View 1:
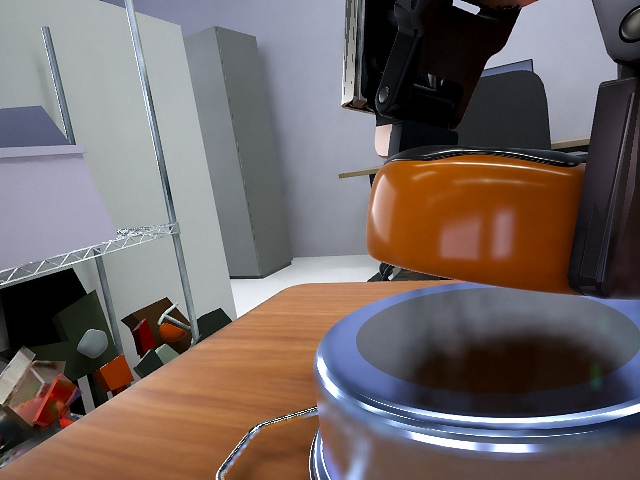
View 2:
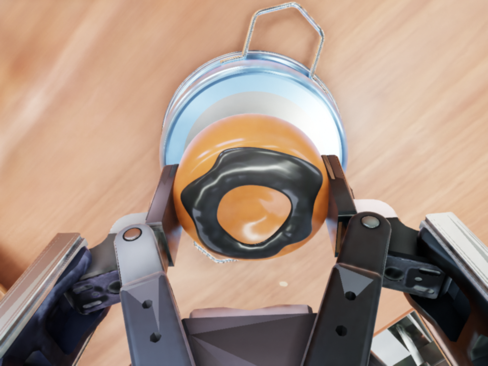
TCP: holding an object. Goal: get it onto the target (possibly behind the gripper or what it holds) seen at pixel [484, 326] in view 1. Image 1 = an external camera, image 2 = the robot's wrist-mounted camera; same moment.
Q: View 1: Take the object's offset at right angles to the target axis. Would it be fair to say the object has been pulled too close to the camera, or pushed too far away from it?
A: pulled
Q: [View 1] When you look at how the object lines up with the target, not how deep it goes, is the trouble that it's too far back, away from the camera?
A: No
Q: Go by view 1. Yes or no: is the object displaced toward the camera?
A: Yes
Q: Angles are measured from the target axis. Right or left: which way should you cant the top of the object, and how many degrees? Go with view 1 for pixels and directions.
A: Left, 13 degrees
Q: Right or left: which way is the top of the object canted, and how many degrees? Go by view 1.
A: Right, 13 degrees
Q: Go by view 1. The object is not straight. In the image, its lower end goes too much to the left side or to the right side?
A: left
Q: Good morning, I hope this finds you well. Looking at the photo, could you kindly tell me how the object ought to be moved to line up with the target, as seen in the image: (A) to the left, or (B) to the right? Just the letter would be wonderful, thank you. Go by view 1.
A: A
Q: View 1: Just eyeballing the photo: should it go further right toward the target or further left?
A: It should go further left.
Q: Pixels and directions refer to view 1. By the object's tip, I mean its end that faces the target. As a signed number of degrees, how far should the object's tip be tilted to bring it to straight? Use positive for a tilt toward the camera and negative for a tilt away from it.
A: -10°
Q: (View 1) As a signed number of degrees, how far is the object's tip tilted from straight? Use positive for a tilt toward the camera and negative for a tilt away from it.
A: +10°
